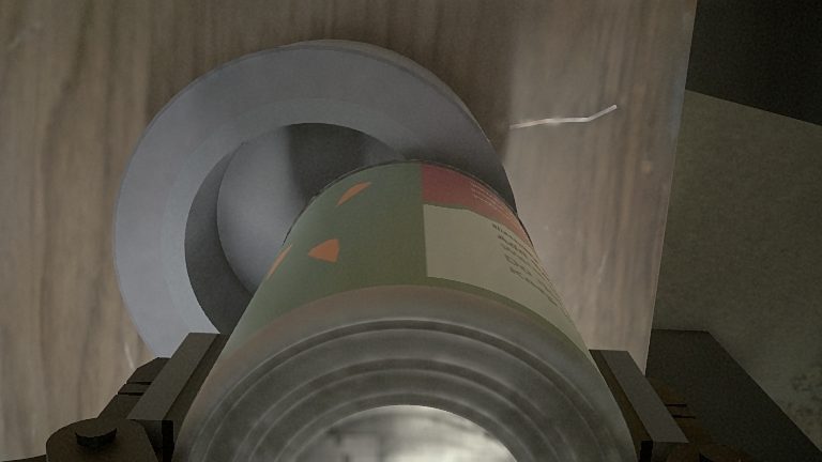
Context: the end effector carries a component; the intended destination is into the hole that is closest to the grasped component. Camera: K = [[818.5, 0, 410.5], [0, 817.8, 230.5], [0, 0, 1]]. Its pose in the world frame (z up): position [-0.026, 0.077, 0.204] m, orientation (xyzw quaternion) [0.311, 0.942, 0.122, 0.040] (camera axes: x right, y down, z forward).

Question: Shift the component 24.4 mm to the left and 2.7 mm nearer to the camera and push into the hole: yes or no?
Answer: Yes. It's already straight, so go ahead.
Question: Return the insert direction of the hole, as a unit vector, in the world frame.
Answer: [0.00, 0.00, -1.00]
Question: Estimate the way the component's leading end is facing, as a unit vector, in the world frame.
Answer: [0.00, 0.01, -1.00]
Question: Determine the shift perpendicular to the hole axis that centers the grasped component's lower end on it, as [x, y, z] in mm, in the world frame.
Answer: [14.4, -19.9, 0.0]
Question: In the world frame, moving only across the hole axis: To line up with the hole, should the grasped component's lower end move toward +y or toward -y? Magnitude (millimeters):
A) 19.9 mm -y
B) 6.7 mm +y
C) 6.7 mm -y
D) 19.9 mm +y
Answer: A
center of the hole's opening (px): (316, 254)
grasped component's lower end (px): (407, 288)
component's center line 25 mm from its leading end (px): (407, 323)
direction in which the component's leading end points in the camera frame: [0.00, -0.25, 0.97]
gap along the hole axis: 5.0 mm
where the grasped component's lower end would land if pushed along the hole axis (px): (407, 281)
